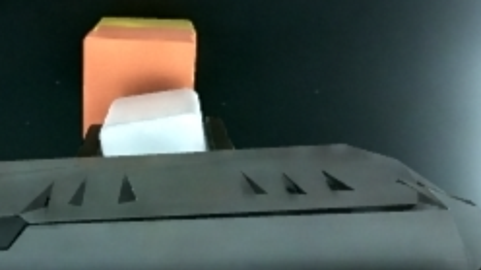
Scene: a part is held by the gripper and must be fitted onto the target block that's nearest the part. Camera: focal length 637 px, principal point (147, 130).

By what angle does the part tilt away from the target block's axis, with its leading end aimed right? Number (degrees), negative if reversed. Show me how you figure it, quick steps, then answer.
Leading end at (160, 143)
10 mm back along its center line: (160, 153)
If it were straight, that would be at (160, 153)
The difference has a component of 0.8 px left
At about 3.45 px/mm, that's 0.8 / 3.45 = 0.2 mm
Its rear end leans asin(0.2 / 10) = 1° that way, so its leading end points right
Answer: 1
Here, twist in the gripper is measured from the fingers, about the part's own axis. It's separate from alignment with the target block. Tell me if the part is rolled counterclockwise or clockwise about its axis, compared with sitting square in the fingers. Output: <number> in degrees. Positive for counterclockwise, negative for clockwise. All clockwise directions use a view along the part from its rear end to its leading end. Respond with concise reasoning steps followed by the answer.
Across its leading end, its midline runs from (118, 149) to (203, 137)
Square in the fingers, that would run from (117, 146) to (203, 141)
So it's rolled about 5° counterclockwise
Answer: 5
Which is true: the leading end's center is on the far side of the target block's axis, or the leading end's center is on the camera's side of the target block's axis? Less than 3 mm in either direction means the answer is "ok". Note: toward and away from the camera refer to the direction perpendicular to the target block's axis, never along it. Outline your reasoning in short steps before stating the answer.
Leading end at (160, 143), target block at (137, 96)
Gap along the axis ≈ 2.7 mm
Pushed straight on, it lands at (160, 141)
Its miss has a component of 43.0 px away from the camera
Scale that way ≈ 3.16 px/mm
Offset = 43.0 / 3.16 = 13.6 mm
Answer: far side
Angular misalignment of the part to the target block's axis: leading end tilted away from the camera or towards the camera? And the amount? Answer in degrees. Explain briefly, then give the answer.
If it were straight, the part would be seen about 17° from end-on
It's seen about 17° from end-on
Its rear end leans 17 - 17 = 0°
Answer: 0°
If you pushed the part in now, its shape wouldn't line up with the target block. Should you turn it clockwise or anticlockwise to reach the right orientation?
Turn it clockwise.
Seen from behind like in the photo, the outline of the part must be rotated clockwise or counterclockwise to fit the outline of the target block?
clockwise
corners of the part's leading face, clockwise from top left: (109, 98), (196, 85), (210, 187), (127, 198)
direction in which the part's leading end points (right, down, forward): [0.04, -0.28, 0.96]
